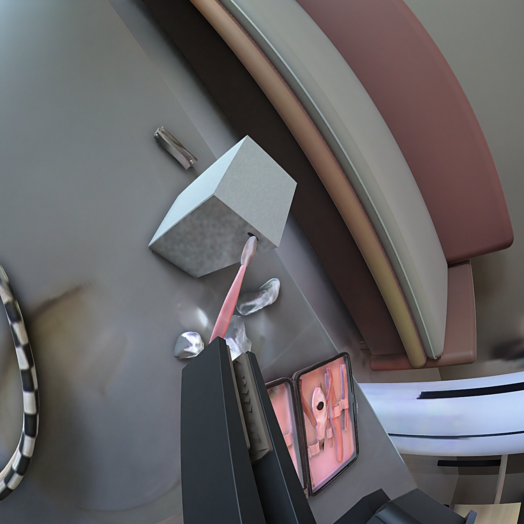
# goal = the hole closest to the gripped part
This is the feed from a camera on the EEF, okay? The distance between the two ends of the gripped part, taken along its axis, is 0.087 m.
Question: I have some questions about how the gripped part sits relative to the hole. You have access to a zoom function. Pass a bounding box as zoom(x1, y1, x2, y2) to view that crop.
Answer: zoom(190, 200, 290, 300)
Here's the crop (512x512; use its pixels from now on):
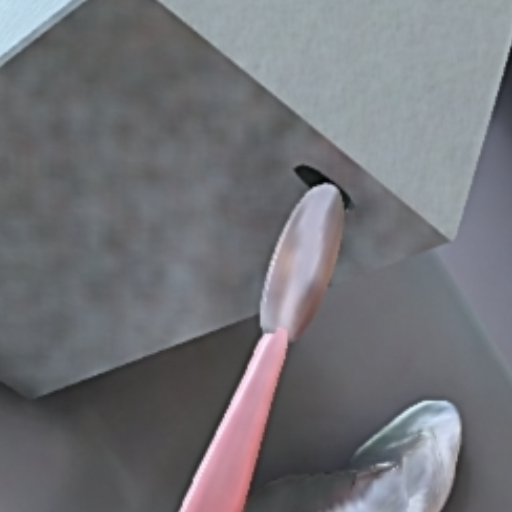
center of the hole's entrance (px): [325, 188]
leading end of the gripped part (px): [330, 188]
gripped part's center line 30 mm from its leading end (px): [227, 470]
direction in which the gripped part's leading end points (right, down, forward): [0.30, -0.89, 0.35]
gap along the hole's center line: 1.3 mm
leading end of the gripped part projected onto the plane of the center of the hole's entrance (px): [334, 178]
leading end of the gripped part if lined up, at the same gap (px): [321, 198]
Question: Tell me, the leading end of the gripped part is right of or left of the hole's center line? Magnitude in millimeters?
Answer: right, 0.5 mm
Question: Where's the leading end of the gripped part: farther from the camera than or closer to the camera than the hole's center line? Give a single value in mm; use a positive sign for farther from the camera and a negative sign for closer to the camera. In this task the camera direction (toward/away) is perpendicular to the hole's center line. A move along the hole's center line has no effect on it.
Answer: -2.1
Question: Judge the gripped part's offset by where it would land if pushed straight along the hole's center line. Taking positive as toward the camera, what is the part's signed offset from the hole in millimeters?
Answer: +2.1 mm
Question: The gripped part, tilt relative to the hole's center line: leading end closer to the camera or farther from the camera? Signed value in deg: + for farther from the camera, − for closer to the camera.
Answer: -11
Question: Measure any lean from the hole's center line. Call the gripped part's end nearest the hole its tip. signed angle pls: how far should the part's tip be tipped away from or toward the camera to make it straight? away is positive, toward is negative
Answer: +11°
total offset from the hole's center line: 2.1 mm
